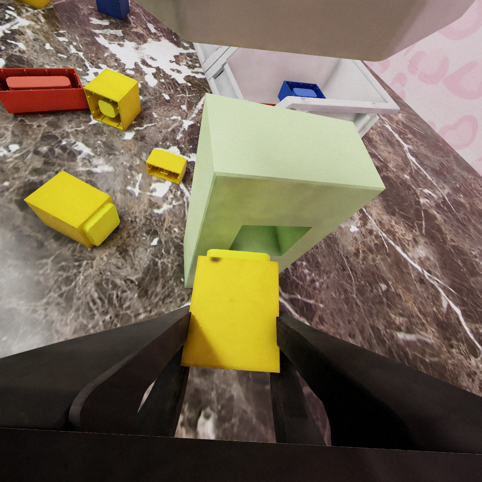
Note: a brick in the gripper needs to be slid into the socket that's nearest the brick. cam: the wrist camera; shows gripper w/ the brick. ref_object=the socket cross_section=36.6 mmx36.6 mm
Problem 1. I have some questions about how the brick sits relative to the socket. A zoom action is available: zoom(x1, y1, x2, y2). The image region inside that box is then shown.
zoom(80, 120, 350, 390)
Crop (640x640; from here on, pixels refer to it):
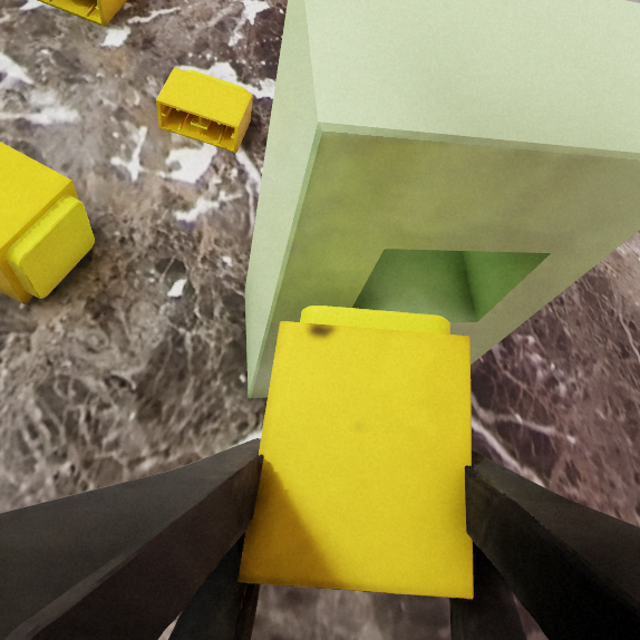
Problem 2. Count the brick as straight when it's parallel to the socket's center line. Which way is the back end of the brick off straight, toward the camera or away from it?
Toward the camera, by 4°.
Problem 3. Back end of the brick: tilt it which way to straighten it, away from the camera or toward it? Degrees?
Away from the camera, 4°
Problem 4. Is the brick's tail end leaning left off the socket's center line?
yes
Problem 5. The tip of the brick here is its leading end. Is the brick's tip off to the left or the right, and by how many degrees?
The right, 11°
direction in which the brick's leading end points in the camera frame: [0.06, -0.88, 0.47]
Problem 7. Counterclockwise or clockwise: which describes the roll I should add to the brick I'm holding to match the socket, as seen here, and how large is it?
Clockwise, 13°.
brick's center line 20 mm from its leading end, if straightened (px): (387, 442)
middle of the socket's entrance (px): (438, 291)
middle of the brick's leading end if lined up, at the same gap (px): (449, 347)
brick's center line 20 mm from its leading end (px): (365, 442)
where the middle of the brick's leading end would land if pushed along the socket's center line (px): (365, 277)
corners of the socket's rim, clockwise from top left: (384, 248), (551, 253), (477, 322), (342, 324)
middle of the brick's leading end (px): (373, 338)
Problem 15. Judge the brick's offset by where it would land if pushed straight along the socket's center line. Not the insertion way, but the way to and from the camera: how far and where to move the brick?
13.5 mm farther from the camera
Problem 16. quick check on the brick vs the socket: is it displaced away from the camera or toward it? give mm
toward the camera, 13.5 mm
